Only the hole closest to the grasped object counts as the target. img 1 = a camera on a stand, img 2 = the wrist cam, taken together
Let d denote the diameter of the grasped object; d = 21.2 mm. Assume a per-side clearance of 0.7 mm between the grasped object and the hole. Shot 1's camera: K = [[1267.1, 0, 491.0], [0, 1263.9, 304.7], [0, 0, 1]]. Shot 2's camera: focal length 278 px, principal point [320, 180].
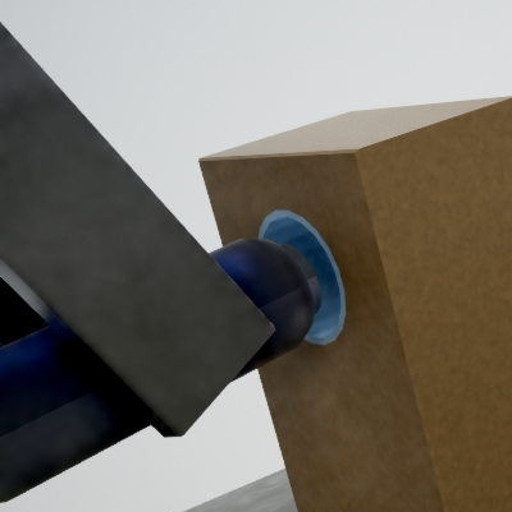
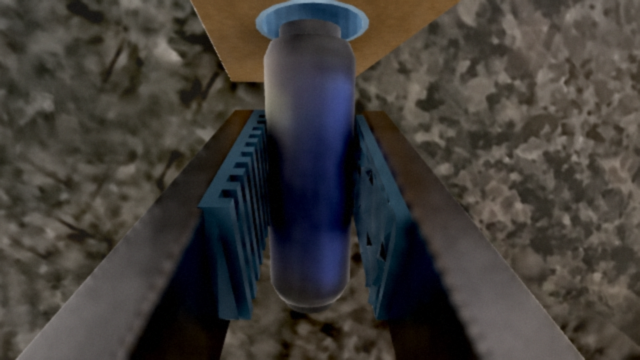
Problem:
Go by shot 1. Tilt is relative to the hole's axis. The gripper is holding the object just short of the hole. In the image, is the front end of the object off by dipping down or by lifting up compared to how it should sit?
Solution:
up
